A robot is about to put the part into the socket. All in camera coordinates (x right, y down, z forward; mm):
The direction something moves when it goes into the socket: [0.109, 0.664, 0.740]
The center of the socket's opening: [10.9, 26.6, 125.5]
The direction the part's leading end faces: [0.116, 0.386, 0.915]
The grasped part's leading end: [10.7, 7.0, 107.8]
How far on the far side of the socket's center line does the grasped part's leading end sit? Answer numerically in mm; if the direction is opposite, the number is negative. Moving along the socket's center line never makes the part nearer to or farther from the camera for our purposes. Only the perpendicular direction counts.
+2.7
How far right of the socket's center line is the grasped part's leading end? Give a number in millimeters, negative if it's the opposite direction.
+2.7
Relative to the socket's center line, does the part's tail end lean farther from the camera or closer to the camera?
Closer
